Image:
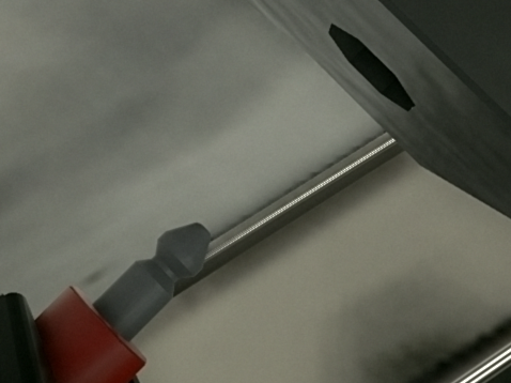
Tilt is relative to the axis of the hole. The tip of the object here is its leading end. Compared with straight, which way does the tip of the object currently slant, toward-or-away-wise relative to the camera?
Away from the camera

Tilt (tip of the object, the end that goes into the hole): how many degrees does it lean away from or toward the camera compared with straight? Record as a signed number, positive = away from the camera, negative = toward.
8°

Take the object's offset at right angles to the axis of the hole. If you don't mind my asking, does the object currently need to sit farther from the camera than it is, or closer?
closer
